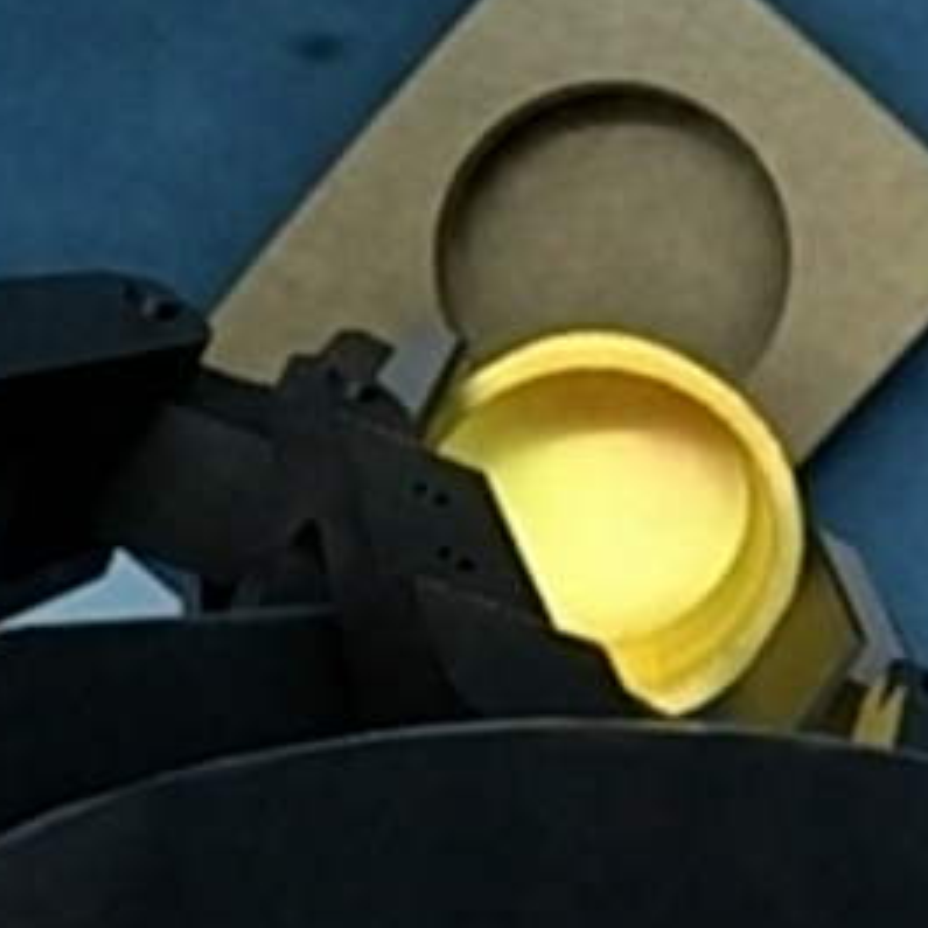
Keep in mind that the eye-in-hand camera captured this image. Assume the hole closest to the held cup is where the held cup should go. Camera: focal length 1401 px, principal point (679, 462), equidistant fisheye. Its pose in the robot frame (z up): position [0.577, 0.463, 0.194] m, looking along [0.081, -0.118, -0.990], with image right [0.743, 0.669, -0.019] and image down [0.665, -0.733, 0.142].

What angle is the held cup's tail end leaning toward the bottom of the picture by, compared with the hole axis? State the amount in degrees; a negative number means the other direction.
+9.6

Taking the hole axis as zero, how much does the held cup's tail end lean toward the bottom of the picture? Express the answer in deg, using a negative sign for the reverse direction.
+9.6

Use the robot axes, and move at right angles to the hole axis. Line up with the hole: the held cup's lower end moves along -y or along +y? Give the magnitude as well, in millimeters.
+y, 22.6 mm

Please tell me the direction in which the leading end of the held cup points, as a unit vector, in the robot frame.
[-0.16, 0.08, -0.98]

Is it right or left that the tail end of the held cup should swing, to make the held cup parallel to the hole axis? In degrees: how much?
Left, 3.5°

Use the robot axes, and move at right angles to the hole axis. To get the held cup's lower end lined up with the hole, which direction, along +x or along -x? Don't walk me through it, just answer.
-x

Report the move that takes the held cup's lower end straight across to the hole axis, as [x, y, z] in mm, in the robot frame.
[-18.5, 22.6, 0.0]

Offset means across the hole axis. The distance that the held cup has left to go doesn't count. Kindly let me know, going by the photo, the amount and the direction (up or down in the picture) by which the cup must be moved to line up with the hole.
Up, 29.2 mm

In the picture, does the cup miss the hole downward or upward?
It misses downward in the picture.
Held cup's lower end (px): (595, 493)
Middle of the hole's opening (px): (610, 258)
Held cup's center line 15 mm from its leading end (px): (594, 536)
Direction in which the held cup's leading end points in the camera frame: [-0.04, -0.30, 0.95]
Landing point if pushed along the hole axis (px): (600, 483)
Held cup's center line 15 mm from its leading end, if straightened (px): (585, 515)
